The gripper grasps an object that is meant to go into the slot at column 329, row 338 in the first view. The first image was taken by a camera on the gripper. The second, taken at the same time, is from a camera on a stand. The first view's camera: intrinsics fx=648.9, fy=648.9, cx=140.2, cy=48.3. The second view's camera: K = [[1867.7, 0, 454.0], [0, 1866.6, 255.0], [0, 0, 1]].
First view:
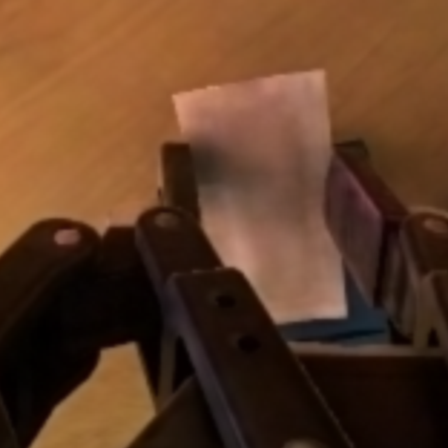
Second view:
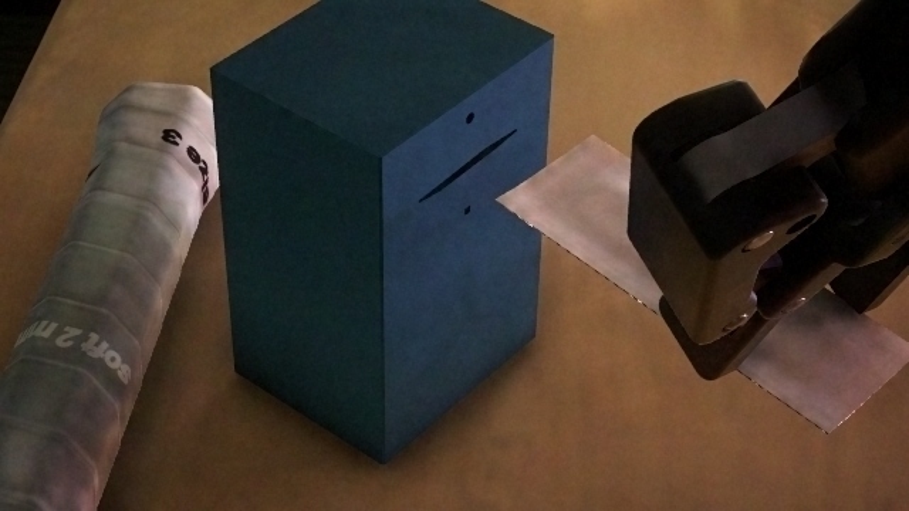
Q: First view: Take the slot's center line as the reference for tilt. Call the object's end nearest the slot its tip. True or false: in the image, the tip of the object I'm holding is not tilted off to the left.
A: False

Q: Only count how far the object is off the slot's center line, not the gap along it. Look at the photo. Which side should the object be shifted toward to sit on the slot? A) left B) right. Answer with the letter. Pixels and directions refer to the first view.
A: B

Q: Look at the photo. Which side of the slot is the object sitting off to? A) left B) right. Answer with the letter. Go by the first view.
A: A

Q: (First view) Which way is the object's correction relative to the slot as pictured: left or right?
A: Right

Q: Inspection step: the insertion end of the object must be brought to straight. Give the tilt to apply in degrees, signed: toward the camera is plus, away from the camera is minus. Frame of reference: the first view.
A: -6°

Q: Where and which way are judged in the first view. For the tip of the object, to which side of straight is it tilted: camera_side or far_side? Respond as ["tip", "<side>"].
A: ["tip", "camera_side"]
